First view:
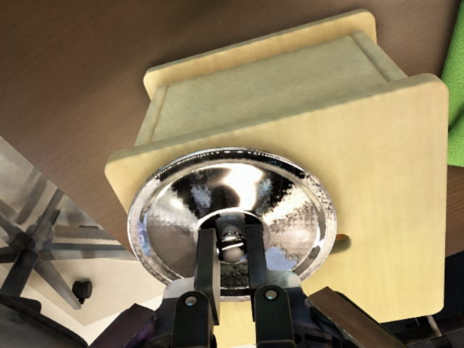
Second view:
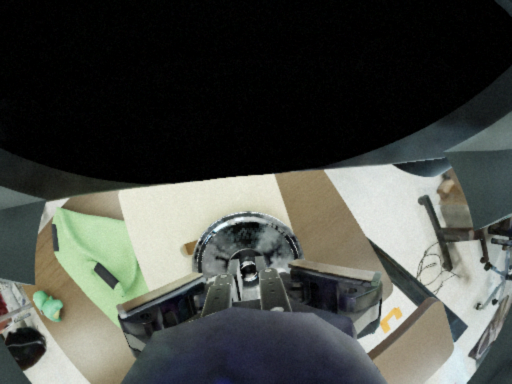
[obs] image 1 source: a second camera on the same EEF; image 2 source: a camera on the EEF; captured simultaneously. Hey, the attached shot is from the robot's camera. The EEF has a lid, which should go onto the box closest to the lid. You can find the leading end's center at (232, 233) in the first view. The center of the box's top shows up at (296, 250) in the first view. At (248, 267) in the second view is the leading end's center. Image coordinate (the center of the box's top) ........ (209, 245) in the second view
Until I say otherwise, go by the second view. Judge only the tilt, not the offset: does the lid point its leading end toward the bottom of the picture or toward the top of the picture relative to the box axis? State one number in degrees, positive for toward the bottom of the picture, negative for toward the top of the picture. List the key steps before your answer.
Leading end at (248, 267)
10 mm back along its center line: (248, 270)
If it were straight, that would be at (248, 271)
The difference has a component of 0.2 px toward the top of the picture
At about 1.16 px/mm, that's 0.2 / 1.16 = 0.2 mm
Its tail end leans asin(0.2 / 10) = 1° that way, so its leading end points toward the bottom of the picture
Answer: +1

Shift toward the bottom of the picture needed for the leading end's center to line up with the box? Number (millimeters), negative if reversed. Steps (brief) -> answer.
Leading end at (248, 267), box at (209, 245)
Gap along the axis ≈ 7.5 mm
Pushed straight on, it lands at (248, 265)
Its miss has a component of 19.0 px toward the bottom of the picture
Scale that way ≈ 1.1 px/mm
Offset = 19.0 / 1.1 = 17.3 mm
Answer: -17.3
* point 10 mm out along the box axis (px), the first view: (299, 264)
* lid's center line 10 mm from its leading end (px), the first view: (232, 248)
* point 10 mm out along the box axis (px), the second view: (207, 248)
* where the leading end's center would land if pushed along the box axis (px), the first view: (232, 222)

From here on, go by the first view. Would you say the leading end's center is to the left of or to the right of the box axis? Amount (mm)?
left, 30.5 mm
